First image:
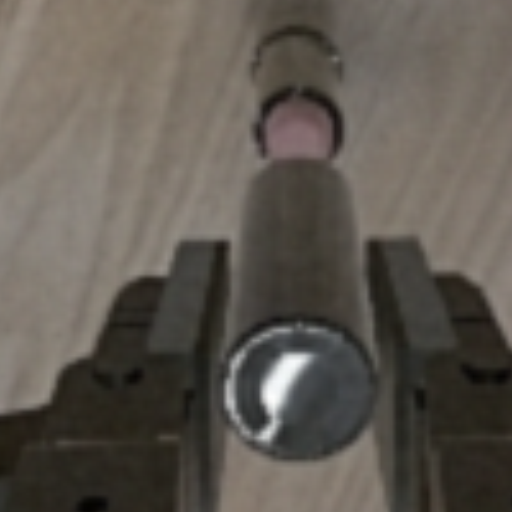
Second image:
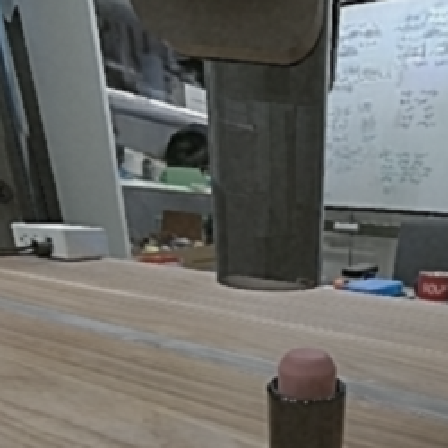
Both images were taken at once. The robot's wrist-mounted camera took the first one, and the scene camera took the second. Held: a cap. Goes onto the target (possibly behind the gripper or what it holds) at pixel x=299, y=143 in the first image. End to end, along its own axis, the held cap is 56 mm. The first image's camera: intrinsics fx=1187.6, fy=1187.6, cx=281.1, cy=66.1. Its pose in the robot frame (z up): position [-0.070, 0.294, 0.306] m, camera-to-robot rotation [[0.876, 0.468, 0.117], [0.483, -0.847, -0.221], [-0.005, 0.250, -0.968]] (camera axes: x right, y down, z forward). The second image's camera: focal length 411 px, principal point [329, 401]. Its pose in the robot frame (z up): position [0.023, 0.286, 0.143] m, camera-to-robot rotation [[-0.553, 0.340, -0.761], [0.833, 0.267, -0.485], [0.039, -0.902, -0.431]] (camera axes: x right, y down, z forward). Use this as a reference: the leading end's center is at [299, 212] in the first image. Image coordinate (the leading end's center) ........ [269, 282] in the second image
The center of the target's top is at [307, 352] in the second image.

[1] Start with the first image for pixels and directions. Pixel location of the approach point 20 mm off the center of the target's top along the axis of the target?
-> [300, 185]
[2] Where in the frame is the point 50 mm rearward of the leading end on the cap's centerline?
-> [299, 365]
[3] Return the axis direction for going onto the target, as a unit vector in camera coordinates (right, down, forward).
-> [0.00, -0.25, 0.97]
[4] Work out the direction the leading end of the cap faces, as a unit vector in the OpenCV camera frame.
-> [0.02, -0.24, 0.97]
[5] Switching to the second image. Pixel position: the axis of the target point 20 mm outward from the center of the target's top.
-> [309, 242]
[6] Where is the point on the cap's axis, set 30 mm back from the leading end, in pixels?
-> [267, 76]
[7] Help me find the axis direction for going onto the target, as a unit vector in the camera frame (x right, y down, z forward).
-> [-0.04, 0.90, 0.43]
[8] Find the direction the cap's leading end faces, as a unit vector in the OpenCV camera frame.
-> [-0.05, 0.91, 0.42]
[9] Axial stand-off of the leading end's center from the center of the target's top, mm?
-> 13.0 mm
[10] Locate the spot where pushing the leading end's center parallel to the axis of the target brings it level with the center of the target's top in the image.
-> [271, 350]
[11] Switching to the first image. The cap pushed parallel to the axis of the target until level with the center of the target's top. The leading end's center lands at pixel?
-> [298, 183]
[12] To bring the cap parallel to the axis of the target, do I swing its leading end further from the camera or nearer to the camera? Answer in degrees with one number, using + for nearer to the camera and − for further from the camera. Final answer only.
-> +0.7
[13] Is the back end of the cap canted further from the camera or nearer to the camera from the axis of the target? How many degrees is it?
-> nearer, 0.7 degrees
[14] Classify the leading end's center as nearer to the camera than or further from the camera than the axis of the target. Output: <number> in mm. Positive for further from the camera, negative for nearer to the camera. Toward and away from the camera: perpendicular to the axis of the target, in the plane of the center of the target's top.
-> +7.1
